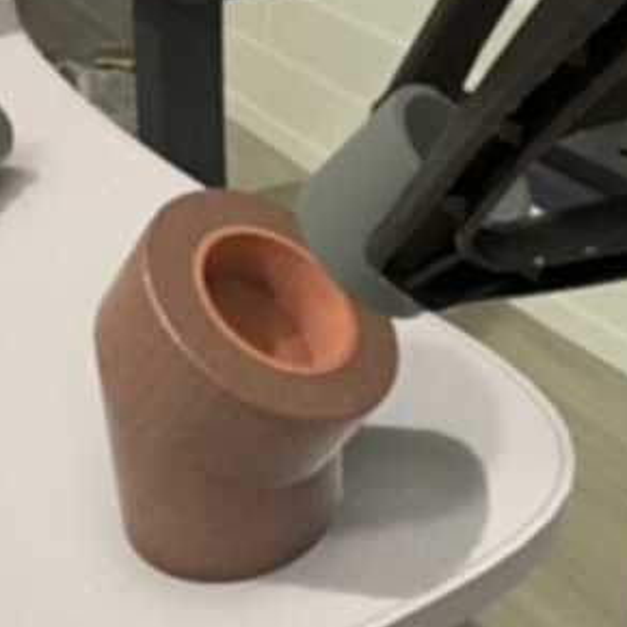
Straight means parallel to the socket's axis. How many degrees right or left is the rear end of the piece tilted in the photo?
7° right.

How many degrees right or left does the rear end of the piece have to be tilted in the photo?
7° left.

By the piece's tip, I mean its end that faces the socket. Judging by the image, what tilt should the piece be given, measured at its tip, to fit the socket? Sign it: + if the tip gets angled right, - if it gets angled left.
7°

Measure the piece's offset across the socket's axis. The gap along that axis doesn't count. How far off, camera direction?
17.3 mm too close to the camera.

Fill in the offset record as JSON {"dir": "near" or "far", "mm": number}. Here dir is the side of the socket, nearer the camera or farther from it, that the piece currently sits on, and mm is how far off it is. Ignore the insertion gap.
{"dir": "near", "mm": 17.3}
